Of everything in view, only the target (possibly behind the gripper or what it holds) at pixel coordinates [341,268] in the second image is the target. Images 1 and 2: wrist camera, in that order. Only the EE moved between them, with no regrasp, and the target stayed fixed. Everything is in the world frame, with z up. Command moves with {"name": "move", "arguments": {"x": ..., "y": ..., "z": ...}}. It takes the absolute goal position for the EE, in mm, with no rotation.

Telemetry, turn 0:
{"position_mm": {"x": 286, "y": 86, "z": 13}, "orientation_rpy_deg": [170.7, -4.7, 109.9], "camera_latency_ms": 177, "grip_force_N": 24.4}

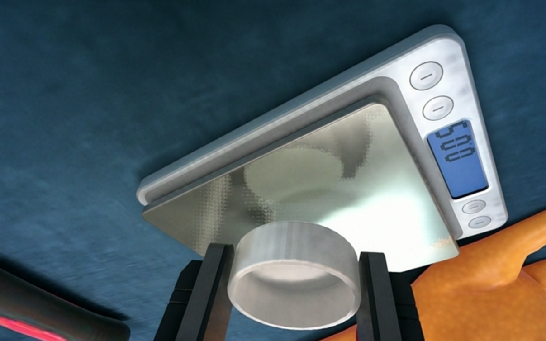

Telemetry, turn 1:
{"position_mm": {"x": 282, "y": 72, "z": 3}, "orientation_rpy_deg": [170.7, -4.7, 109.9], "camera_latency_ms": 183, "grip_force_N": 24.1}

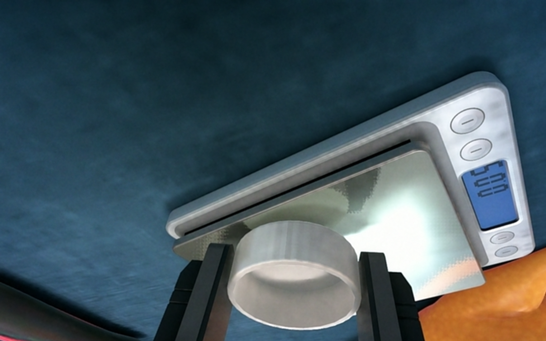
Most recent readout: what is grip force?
24.1 N
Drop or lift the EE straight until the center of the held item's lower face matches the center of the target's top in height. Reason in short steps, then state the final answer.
Now at {"x": 282, "y": 72, "z": 3}
Move by {"x": 0, "y": 0, "z": -9}
x: 282 + 0 = 282
y: 72 + 0 = 72
z: 3 - 9 = -6
Answer: {"name": "move", "arguments": {"x": 282, "y": 72, "z": -6}}
